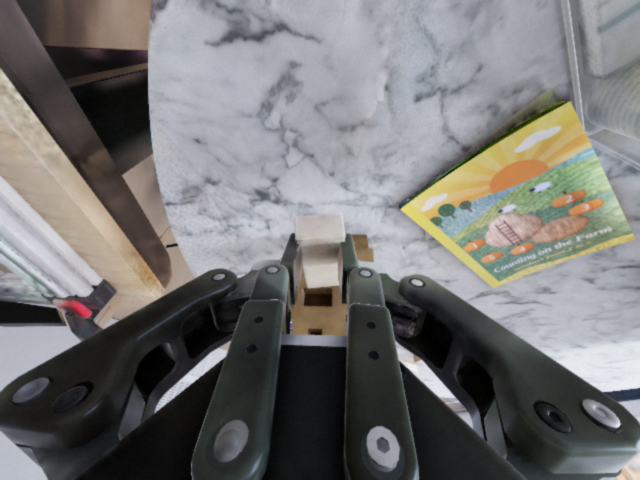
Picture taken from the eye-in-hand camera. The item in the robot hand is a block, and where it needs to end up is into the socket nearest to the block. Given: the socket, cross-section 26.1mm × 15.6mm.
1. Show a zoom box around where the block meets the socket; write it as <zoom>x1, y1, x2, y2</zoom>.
<zoom>250, 200, 390, 340</zoom>
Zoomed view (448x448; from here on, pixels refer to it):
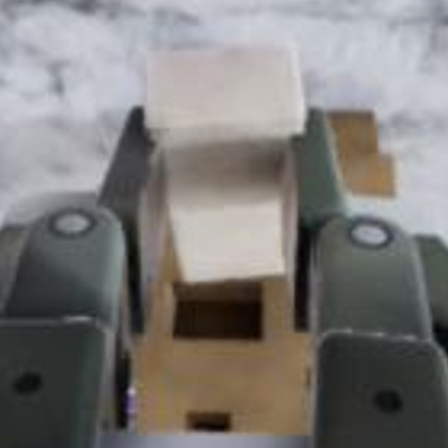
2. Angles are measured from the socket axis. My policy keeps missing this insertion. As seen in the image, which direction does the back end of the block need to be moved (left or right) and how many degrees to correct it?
Left, 1.8 degrees
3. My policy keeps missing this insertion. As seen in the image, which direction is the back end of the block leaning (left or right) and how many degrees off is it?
Right, 1.8 degrees
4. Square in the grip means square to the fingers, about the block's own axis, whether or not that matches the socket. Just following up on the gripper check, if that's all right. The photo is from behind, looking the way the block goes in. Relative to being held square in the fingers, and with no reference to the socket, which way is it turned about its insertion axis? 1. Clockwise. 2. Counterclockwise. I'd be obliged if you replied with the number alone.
2
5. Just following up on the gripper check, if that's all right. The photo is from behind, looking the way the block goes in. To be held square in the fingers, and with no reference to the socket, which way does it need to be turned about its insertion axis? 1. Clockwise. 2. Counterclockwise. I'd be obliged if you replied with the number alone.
1
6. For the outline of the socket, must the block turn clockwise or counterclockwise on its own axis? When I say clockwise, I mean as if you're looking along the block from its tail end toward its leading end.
Clockwise
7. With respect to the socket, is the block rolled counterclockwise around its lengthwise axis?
Yes
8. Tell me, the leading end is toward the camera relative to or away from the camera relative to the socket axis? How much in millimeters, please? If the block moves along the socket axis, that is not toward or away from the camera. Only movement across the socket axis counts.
7.2 mm away
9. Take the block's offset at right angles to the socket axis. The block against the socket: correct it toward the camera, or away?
toward the camera
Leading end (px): [232, 250]
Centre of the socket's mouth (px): [213, 309]
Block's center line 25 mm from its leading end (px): [229, 209]
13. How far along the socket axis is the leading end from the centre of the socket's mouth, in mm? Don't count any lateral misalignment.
Can't tell exactly from this far: roughly 14 to 35 mm. A closer look would help.
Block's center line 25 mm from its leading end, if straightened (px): [226, 210]
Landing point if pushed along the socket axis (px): [237, 277]
